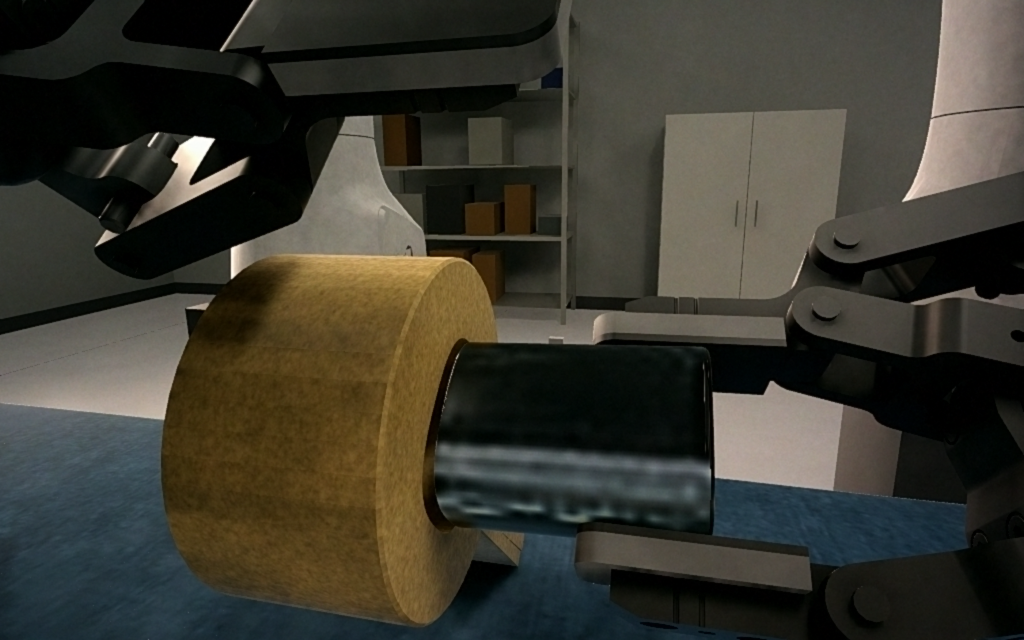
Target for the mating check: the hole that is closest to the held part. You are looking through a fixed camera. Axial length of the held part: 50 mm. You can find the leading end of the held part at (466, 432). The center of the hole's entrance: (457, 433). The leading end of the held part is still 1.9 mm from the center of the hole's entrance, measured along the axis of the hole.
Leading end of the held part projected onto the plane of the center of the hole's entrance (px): (457, 431)

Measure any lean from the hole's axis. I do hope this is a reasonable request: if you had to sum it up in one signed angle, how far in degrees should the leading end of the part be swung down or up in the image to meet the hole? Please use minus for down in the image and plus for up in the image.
+2°

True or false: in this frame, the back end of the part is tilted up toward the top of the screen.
True

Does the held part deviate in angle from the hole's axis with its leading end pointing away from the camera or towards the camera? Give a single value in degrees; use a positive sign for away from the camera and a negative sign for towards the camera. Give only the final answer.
2

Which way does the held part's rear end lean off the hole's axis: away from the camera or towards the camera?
Towards
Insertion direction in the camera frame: [-0.97, -0.04, 0.23]

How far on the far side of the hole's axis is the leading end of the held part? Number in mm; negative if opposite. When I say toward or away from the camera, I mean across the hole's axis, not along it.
0
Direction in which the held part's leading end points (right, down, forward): [-0.97, -0.01, 0.26]
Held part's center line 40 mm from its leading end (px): (658, 443)
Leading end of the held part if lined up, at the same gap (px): (465, 434)
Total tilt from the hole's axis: 3 deg
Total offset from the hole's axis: 1 mm
